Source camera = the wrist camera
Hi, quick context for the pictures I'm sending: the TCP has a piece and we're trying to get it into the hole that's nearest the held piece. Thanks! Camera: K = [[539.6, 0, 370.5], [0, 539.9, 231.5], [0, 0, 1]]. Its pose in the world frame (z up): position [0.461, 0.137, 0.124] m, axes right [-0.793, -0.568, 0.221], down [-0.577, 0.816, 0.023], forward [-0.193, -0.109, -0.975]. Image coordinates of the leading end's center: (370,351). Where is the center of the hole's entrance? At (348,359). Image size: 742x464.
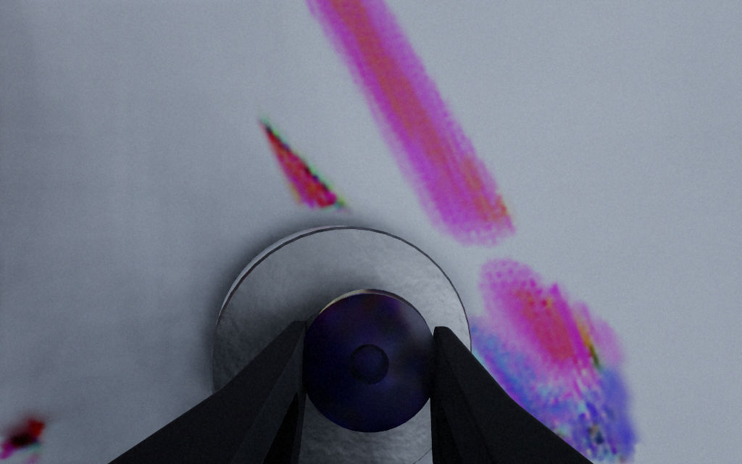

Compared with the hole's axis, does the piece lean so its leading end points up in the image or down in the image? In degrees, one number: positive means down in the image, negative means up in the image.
1
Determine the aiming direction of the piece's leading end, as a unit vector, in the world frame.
[-0.21, -0.12, -0.97]
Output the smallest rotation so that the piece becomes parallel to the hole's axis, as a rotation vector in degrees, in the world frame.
[7, -12, 0]
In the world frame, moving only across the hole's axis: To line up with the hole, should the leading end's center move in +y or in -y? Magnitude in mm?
+y, 6 mm
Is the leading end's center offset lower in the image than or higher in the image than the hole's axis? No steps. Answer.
Higher
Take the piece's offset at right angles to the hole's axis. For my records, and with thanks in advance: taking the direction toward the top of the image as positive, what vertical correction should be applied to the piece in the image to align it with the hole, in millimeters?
-5 mm
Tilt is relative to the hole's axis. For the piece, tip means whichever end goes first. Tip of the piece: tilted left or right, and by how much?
Right by 14°
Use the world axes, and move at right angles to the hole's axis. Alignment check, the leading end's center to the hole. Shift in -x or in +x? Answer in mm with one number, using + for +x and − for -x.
-1
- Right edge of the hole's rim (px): (404,356)
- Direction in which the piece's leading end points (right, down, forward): [0.02, 0.00, 1.00]
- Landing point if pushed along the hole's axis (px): (358,338)
